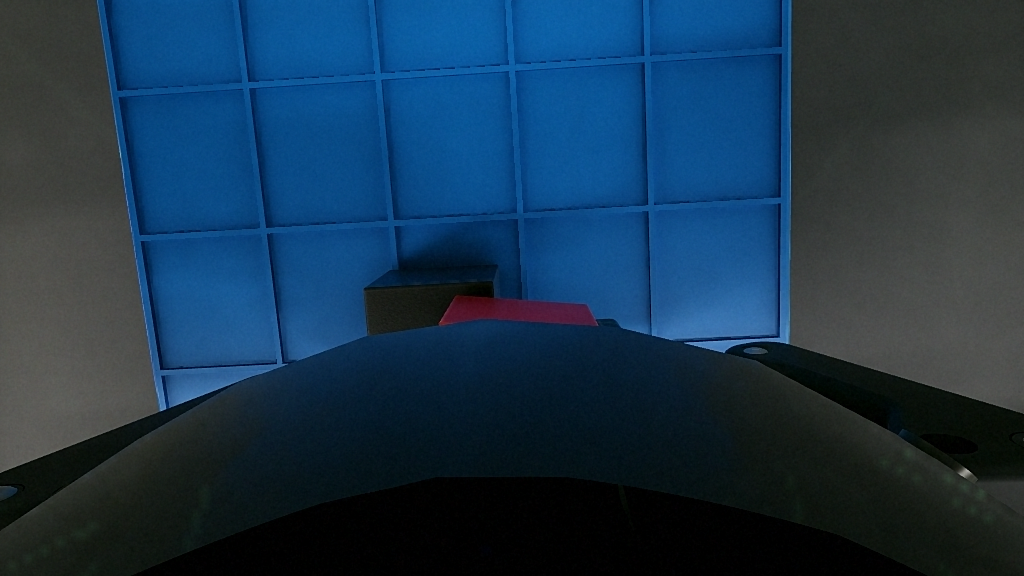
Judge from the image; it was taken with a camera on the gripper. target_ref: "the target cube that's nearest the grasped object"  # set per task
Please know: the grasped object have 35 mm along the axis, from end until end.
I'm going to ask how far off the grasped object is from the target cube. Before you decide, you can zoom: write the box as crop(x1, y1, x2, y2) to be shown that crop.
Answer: crop(220, 26, 770, 576)
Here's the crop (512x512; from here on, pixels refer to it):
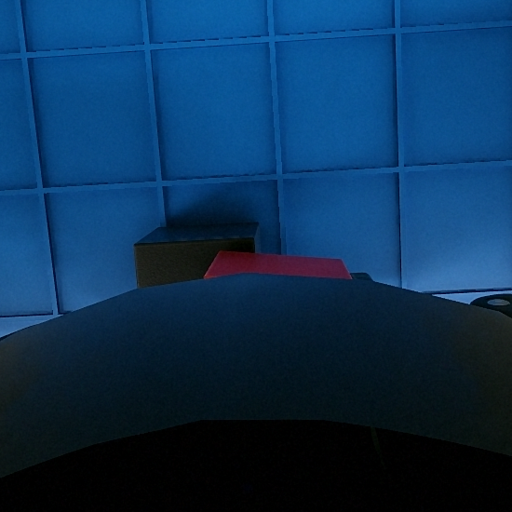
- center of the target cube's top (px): (197, 300)
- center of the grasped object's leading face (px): (276, 314)
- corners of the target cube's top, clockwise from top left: (131, 243), (254, 237), (262, 355), (143, 360)
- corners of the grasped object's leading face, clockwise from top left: (218, 250), (342, 258), (332, 376), (212, 368)
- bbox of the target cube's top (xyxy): [131, 237, 262, 360]
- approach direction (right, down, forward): [0.02, -0.17, 0.99]
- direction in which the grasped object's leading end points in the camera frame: [0.02, -0.15, 0.99]
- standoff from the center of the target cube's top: 2.6 mm
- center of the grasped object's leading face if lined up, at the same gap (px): (196, 302)
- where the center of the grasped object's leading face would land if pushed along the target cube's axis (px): (276, 311)

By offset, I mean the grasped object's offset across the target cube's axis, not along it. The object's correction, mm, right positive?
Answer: -23.0 mm

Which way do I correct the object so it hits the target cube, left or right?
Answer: left

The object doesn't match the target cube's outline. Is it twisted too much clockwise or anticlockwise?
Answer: clockwise

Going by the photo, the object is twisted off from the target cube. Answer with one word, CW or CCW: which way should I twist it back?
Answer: CCW
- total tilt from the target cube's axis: 1 degree
